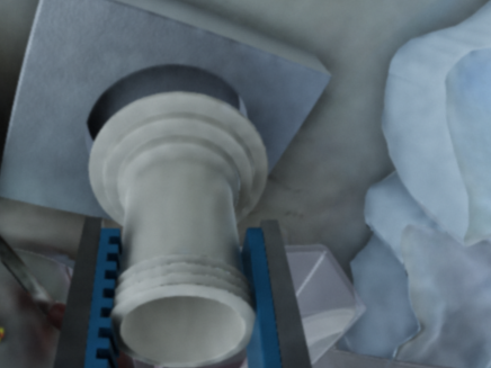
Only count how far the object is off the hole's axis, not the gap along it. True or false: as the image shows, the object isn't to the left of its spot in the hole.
True
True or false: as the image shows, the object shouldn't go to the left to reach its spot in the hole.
False
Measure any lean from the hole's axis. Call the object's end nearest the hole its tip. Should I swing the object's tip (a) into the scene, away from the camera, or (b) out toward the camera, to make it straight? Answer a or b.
b
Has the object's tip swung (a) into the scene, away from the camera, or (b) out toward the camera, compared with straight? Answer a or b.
a
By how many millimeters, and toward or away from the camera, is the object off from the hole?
5.0 mm toward the camera.
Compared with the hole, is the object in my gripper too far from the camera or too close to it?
It's too close to the camera.
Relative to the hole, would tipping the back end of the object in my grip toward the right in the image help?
Yes
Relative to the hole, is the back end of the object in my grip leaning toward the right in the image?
No
